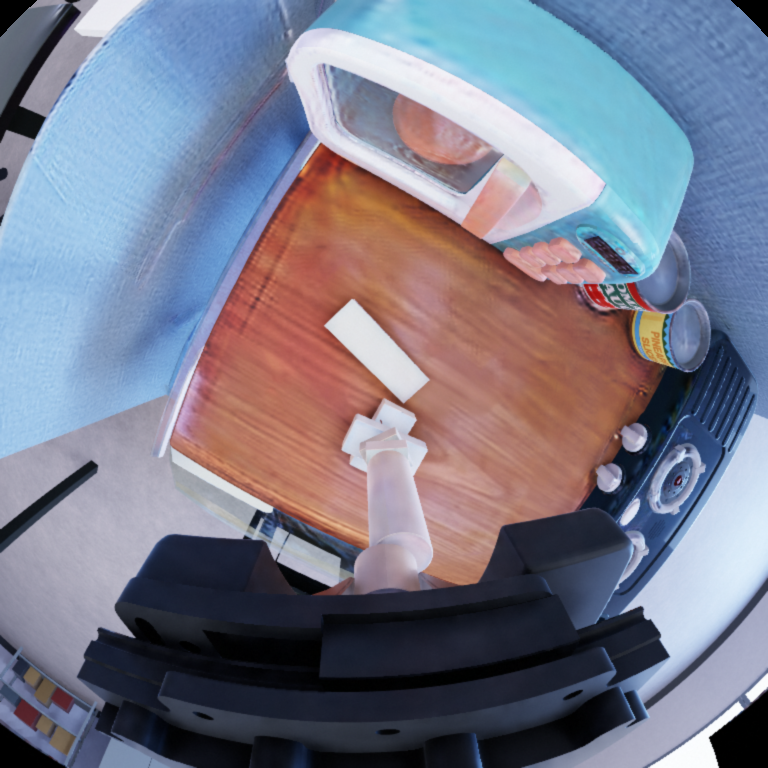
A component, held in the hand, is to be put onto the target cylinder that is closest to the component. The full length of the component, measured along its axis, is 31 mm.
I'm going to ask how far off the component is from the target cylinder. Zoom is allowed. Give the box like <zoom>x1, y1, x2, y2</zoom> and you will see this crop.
<zoom>290, 500, 460, 670</zoom>
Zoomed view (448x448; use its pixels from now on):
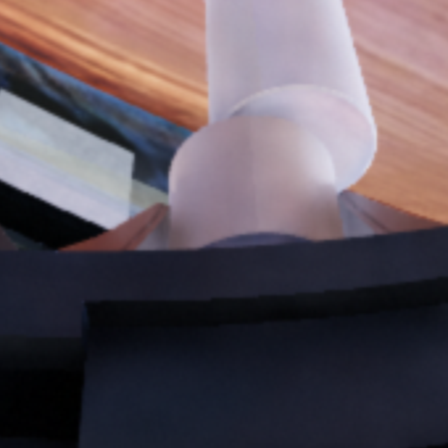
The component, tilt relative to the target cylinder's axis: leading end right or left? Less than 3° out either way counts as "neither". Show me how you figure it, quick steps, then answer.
Leading end at (251, 175)
10 mm back along its center line: (253, 211)
If it were straight, that would be at (254, 213)
The difference has a component of 0.2 px left
At about 5.84 px/mm, that's 0.2 / 5.84 = 0.0 mm
Its back end leans asin(0.0 / 10) = 0° that way
So: neither
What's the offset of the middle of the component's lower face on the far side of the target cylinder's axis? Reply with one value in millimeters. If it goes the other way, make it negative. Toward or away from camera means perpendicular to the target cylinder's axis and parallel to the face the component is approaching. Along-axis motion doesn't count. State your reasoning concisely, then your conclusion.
Leading end at (251, 175), target cylinder at (294, 151)
Gap along the axis ≈ 1.9 mm
Pushed straight on, it lands at (251, 168)
Its miss has a component of 13.7 px farther from the camera
Scale that way ≈ 3.91 px/mm
Offset = 13.7 / 3.91 = 3.5 mm
So: 3.5
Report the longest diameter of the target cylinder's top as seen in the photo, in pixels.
167
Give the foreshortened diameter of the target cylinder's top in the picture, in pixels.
119
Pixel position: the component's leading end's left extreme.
(170, 181)
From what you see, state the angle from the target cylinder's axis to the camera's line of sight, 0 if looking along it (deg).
42
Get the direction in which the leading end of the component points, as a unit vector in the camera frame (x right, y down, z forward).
[-0.03, -0.18, 0.98]
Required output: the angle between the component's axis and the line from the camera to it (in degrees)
40
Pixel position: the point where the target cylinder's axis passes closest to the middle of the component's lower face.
(295, 157)
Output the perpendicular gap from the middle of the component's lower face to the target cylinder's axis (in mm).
8.9
